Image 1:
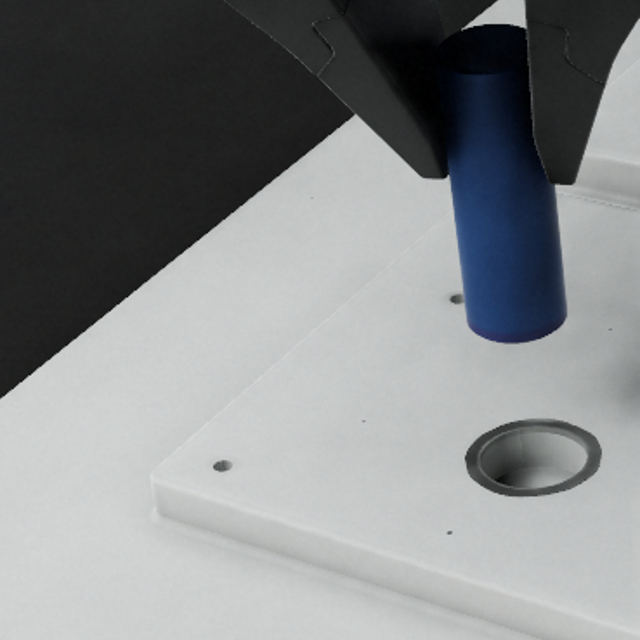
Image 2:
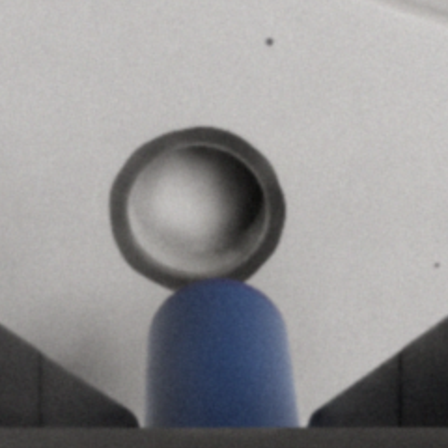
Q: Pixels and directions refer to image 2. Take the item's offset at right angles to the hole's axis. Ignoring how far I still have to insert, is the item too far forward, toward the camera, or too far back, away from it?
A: It's too far back.
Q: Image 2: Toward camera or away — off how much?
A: 7 mm away from the camera.
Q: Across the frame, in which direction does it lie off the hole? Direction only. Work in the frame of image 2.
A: right
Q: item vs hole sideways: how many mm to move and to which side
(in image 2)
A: 2 mm, left
